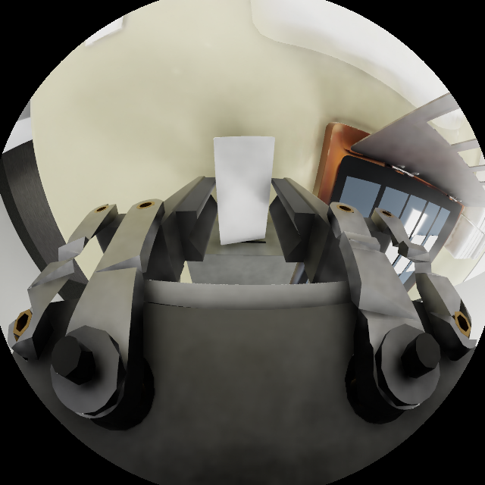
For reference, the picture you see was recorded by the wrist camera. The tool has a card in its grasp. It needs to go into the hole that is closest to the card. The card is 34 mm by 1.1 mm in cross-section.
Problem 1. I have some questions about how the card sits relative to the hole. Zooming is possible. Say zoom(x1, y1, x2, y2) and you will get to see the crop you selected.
zoom(150, 100, 330, 280)
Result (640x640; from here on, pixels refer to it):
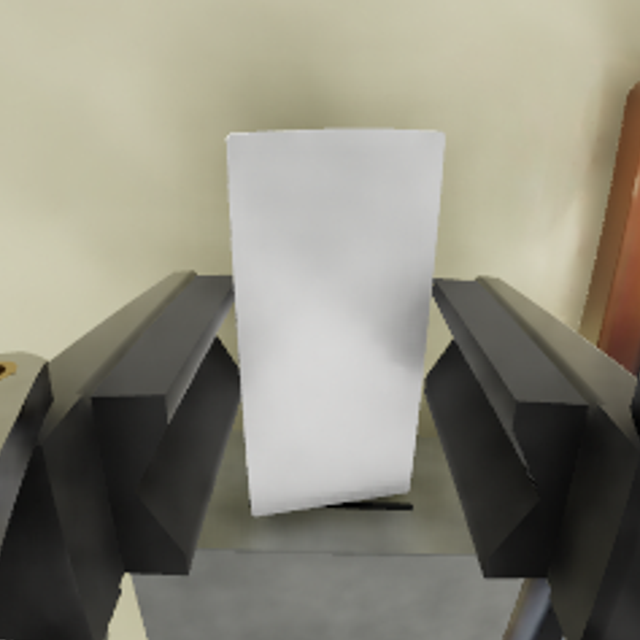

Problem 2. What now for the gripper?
Tilt the card's tail end 2° to the far side, pivoting on its leading end. Roll it 14° clockwise, as seen from its tail end. Shift the card 2 mm to the far side. Then slide it straight in.

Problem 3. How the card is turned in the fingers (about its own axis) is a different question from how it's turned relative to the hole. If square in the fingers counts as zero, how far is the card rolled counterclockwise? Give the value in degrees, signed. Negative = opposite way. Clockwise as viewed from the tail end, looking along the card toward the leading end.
14

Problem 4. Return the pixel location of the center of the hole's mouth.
(331, 505)

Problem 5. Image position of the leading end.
(332, 502)

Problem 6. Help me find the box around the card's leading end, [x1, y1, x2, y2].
[251, 489, 409, 517]

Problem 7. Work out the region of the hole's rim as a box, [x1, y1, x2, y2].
[248, 499, 413, 510]

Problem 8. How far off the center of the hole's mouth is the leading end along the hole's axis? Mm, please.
2 mm

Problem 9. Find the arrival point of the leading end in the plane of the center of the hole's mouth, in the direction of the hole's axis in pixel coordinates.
(331, 509)
